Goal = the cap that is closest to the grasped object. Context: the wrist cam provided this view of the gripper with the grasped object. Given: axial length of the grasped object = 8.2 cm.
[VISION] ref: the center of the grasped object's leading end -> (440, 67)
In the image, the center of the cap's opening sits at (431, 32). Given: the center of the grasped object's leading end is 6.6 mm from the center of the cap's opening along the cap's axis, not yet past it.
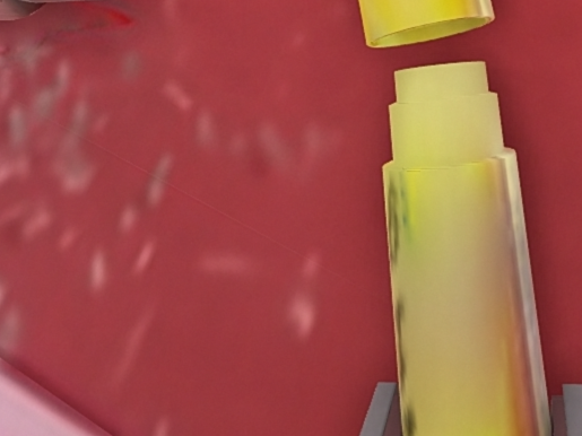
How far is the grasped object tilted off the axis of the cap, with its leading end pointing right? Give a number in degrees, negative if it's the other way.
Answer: 5.9
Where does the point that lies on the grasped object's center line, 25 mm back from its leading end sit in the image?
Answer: (454, 207)
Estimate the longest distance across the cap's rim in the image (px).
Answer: 114
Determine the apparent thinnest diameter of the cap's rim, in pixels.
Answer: 15
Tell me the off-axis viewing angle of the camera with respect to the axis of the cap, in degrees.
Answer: 82.6
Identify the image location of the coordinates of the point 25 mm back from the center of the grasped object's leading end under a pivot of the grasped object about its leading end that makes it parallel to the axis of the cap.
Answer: (468, 204)
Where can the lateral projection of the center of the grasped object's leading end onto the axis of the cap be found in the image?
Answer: (438, 66)
